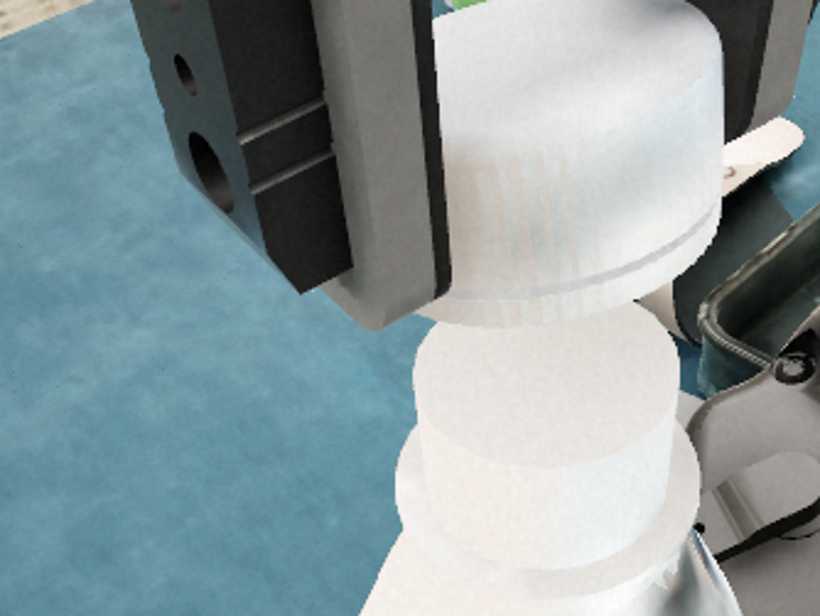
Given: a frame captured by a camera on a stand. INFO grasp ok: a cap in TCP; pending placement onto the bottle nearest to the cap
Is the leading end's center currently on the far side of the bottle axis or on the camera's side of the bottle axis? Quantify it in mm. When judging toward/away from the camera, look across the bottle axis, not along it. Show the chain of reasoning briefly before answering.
Leading end at [542, 234], bottle at [544, 366]
Gap along the axis ≈ 8.6 mm
Pushed straight on, it lands at [542, 303]
Its miss has a component of 63.0 px away from the camera
Scale that way ≈ 7.12 px/mm
Offset = 63.0 / 7.12 = 8.8 mm
=> far side, 8.8 mm
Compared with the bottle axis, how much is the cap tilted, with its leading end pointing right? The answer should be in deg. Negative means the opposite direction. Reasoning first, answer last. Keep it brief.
Leading end at [542, 234]
10 mm back along its center line: [527, 132]
If it were straight, that would be at [542, 141]
The difference has a component of 14.5 px left
At about 11.49 px/mm, that's 14.5 / 11.49 = 1.3 mm
Its tail end leans asin(1.3 / 10) = 7° that way, so its leading end points right
=> 7
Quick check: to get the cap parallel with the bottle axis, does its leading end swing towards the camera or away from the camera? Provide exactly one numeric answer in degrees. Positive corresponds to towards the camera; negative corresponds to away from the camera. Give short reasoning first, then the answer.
If it were straight, the cap would be seen about 51° from end-on
It's seen about 62° from end-on
Its tail end leans 62 - 51 = 11° away from the camera, so its leading end points towards the camera
=> -11
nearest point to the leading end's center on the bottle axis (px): [544, 297]
